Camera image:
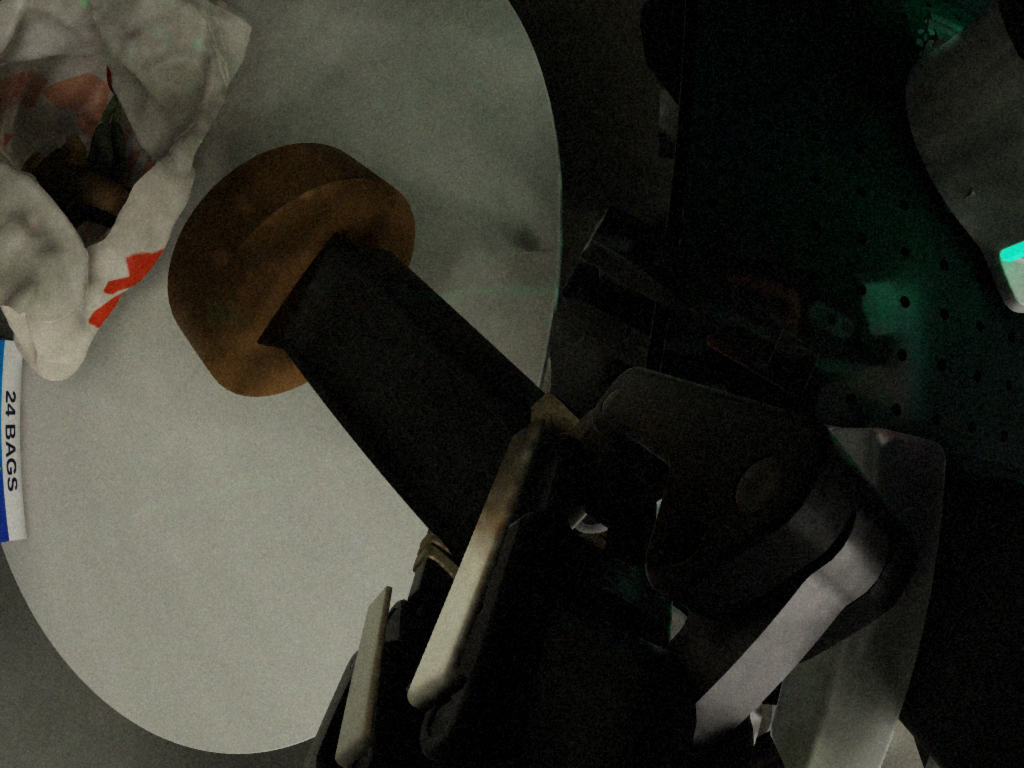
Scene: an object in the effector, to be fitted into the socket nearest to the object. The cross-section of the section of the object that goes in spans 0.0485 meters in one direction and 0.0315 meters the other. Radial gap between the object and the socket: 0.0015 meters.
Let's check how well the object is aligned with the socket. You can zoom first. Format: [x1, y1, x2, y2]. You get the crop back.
[170, 140, 570, 540]
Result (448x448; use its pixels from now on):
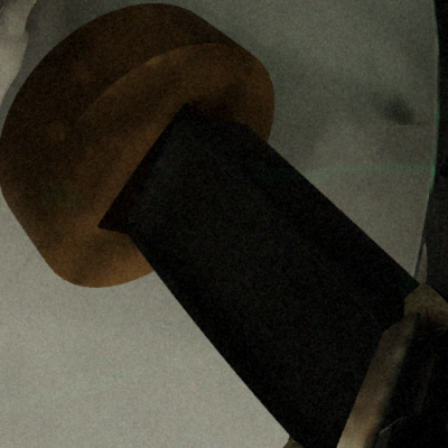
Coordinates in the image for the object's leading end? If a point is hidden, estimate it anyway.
(180, 170)
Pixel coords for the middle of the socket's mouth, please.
(167, 176)
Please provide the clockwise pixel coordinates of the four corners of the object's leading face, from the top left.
(175, 108), (240, 123), (185, 222), (120, 221)
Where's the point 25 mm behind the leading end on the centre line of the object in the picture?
(218, 213)
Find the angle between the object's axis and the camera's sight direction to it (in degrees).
50 degrees
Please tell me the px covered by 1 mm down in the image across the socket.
2.8
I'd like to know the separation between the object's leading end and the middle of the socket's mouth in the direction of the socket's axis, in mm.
2.1 mm
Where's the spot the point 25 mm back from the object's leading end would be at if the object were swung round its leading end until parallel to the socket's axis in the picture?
(224, 213)
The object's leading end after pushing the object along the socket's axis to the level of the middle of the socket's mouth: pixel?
(176, 167)
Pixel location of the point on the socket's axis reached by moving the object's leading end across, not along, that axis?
(170, 180)
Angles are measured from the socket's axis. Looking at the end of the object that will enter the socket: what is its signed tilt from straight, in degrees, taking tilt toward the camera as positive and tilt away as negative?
-6°
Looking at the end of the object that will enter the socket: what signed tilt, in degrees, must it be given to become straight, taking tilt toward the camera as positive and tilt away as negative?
6°
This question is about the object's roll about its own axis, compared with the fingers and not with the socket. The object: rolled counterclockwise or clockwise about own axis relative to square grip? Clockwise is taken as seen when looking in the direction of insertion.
Counterclockwise
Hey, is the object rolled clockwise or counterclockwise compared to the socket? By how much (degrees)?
Counterclockwise, 15 degrees
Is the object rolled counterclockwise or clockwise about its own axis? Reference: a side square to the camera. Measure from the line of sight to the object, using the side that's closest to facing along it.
Counterclockwise
